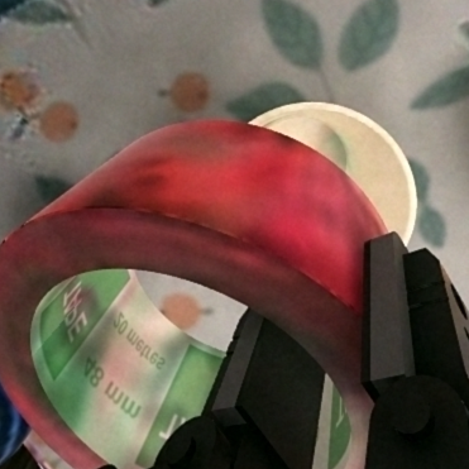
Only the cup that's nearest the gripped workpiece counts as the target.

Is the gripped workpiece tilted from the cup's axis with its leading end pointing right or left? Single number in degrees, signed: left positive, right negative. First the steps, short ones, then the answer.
Leading end at [233, 270]
30 mm back along its center line: [199, 345]
If it were straight, that would be at [220, 325]
The difference has a component of 22.1 px left
At about 3.8 px/mm, that's 22.1 / 3.8 = 5.8 mm
Its rear end leans asin(5.8 / 30) = 11° that way, so its leading end points right
Final answer: -11
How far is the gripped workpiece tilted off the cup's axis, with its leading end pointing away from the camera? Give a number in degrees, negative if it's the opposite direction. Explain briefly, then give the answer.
Leading end at [233, 270]
30 mm back along its center line: [199, 345]
If it were straight, that would be at [220, 325]
The difference has a component of 25.1 px farther from the camera
At about 3.51 px/mm, that's 25.1 / 3.51 = 7.2 mm
Its rear end leans asin(7.2 / 30) = 14° that way, so its leading end points closer to the camera
Final answer: -14
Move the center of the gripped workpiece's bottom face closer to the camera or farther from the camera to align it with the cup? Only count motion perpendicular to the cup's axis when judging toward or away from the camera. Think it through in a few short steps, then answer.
Leading end at [233, 270], cup at [310, 207]
Gap along the axis ≈ 19.5 mm
Pushed straight on, it lands at [239, 246]
Its miss has a component of 40.8 px farther from the camera
Scale that way ≈ 2.55 px/mm
Offset = 40.8 / 2.55 = 16.0 mm
Final answer: closer
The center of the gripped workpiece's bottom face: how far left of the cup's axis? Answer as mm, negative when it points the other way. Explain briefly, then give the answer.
Leading end at [233, 270], cup at [310, 207]
Gap along the axis ≈ 19.5 mm
Pushed straight on, it lands at [239, 246]
Its miss has a component of 70.7 px left
Scale that way ≈ 2.67 px/mm
Offset = 70.7 / 2.67 = 26.5 mm
Final answer: 26.5
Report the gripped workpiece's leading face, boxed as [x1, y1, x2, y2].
[91, 120, 399, 386]
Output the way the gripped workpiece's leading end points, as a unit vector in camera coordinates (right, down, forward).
[0.25, -0.36, 0.90]
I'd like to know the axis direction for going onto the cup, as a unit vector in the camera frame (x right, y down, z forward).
[0.05, -0.14, 0.99]
